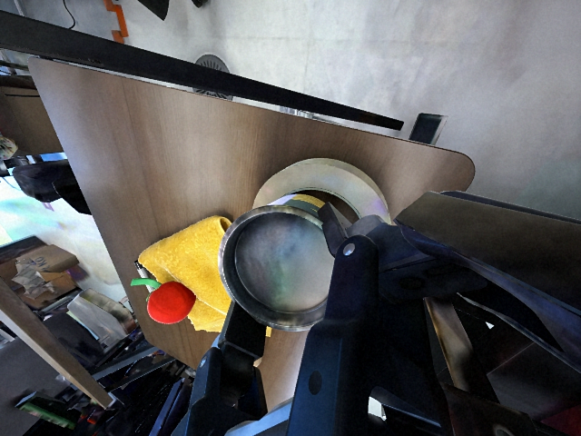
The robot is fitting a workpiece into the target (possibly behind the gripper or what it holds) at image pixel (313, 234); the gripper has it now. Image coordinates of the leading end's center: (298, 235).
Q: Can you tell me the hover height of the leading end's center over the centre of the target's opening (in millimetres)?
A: 10.9 mm

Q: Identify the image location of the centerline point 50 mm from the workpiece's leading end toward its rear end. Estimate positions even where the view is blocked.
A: (283, 267)

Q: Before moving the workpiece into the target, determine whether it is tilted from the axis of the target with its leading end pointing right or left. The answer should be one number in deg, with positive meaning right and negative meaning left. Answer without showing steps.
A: -2

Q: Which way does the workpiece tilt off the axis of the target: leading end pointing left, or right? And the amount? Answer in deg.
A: left, 2°

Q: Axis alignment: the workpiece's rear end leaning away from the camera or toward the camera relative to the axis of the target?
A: toward

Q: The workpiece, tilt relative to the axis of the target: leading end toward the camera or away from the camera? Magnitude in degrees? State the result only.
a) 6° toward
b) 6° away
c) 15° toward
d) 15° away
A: d

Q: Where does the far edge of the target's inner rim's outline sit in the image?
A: (297, 265)

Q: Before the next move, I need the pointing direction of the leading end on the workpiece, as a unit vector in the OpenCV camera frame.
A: [0.20, -0.24, 0.95]

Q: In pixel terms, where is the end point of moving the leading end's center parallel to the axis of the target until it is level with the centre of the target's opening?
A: (302, 228)

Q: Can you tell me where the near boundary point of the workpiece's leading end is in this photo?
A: (316, 198)

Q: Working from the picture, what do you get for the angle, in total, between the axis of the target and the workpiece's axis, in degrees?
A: 15°
